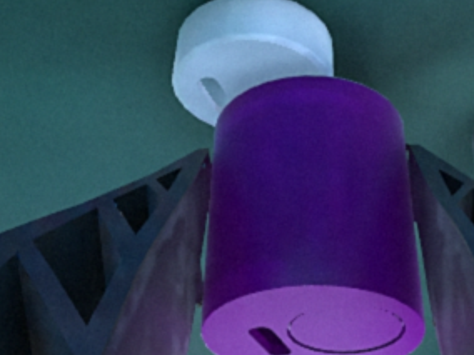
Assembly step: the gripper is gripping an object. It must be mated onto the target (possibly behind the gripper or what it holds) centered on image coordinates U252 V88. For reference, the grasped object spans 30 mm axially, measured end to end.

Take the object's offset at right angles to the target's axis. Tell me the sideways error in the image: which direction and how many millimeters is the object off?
Right, 8 mm
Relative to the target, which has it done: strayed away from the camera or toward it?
away
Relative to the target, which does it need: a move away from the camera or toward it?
toward
